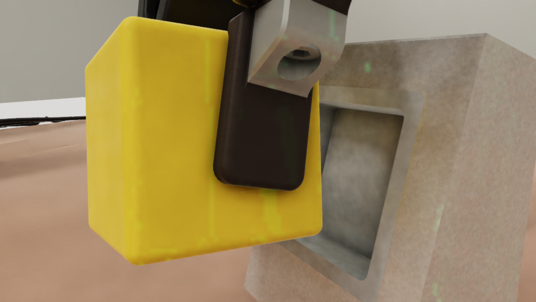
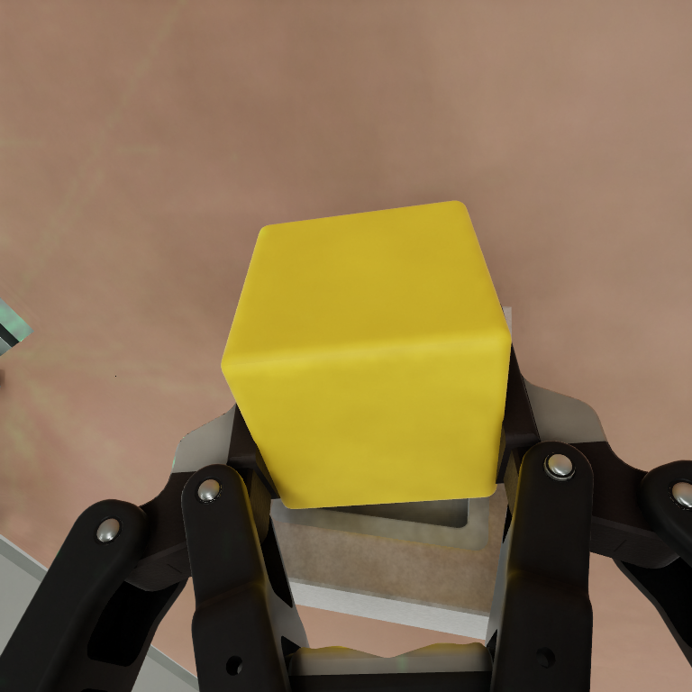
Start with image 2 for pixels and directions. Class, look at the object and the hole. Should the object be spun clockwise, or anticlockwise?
clockwise
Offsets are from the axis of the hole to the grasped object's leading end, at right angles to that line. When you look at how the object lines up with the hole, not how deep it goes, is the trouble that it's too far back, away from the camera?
No
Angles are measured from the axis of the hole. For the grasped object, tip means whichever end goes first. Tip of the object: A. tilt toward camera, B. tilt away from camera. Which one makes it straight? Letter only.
B
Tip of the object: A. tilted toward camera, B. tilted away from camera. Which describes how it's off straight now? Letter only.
A
